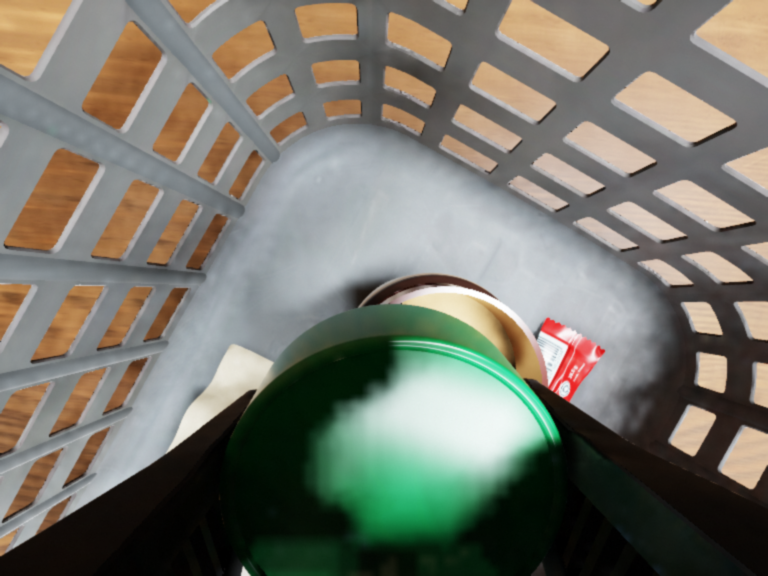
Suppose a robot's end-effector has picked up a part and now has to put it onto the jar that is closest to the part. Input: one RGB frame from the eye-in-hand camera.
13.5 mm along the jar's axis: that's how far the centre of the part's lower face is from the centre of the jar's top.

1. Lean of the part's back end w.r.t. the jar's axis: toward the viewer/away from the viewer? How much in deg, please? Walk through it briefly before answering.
Leading end at (390, 436)
20 mm back along its center line: (396, 501)
If it were straight, that would be at (394, 483)
The difference has a component of 17.8 px away from the viewer
At about 5.16 px/mm, that's 17.8 / 5.16 = 3.4 mm
Its back end leans asin(3.4 / 20) = 10° that way, so its leading end points toward the viewer
=> 10° away
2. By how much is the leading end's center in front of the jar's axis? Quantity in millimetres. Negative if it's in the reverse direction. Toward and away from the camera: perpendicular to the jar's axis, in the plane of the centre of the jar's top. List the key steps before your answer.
Leading end at (390, 436), jar at (445, 390)
Gap along the axis ≈ 13.5 mm
Pushed straight on, it lands at (389, 414)
Its miss has a component of 6.5 px away from the viewer
Scale that way ≈ 3.49 px/mm
Offset = 6.5 / 3.49 = 1.9 mm
=> -1.9
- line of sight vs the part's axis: 35°
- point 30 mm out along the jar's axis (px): (473, 438)
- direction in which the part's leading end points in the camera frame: [-0.03, -0.21, 0.98]
